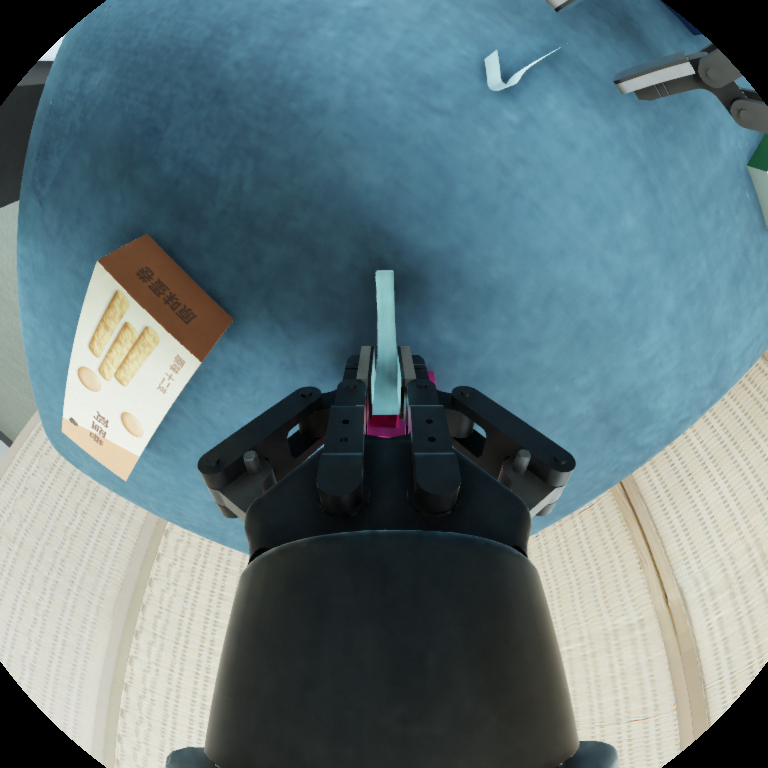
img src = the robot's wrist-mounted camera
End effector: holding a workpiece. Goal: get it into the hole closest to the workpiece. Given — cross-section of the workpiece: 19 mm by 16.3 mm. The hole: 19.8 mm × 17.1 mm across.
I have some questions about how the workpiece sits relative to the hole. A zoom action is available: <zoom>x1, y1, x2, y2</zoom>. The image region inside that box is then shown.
<zoom>320, 290, 490, 460</zoom>
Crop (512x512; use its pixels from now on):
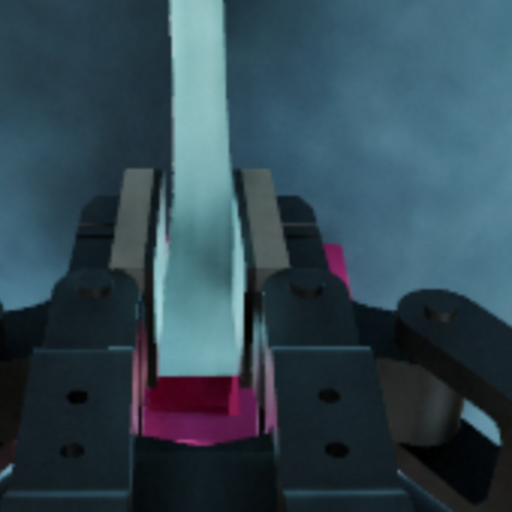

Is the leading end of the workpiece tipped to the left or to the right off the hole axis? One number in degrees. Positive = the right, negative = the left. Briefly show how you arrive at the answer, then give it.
Leading end at (193, 352)
50 mm back along its center line: (187, 93)
If it were straight, that would be at (212, 123)
The difference has a component of 28.7 px to the left
At about 6.0 px/mm, that's 28.7 / 6.0 = 4.8 mm
Its tail end leans asin(4.8 / 50) = 6° that way, so its leading end points to the right
So: 6

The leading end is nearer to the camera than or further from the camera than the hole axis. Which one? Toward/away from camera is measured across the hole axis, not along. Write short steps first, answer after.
Leading end at (193, 352), hole at (193, 376)
Gap along the axis ≈ 4.4 mm
Pushed straight in, it lands at (191, 368)
Its miss has a component of 7.0 px further from the camera
Scale that way ≈ 3.6 px/mm
Offset = 7.0 / 3.6 = 1.9 mm
So: Further

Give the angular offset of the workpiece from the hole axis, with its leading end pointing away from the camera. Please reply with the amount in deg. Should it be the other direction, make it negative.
-16
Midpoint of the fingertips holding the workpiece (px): (197, 234)
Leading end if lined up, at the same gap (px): (195, 359)
